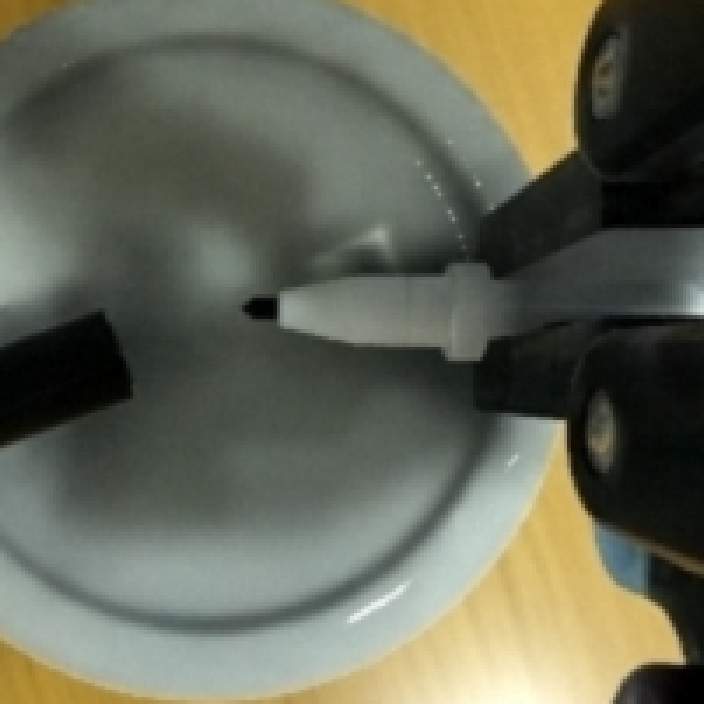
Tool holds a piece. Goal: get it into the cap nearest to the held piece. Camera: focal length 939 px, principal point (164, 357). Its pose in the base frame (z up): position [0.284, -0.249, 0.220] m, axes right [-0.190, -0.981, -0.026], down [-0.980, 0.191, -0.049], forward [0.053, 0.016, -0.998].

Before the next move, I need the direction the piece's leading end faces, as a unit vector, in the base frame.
[0.22, 0.97, -0.09]
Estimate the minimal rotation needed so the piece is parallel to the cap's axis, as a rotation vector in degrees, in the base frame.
[6, 1, 22]
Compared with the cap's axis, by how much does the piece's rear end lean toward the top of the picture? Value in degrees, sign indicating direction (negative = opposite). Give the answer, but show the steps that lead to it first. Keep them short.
Leading end at (239, 308)
30 mm back along its center line: (539, 312)
If it were straight, that would be at (509, 207)
The difference has a component of 107.4 px toward the bottom of the picture
At about 9.76 px/mm, that's 107.4 / 9.76 = 11.0 mm
Its rear end leans asin(11.0 / 30) = 22° that way, so its leading end points toward the top of the picture
Answer: -22
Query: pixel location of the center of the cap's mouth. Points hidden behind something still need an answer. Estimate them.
(120, 352)
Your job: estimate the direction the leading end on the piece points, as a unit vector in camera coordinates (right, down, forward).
[-0.99, -0.02, 0.11]
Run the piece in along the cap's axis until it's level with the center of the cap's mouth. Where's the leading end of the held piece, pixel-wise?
(121, 352)
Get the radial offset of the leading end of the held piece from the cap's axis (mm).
3.6
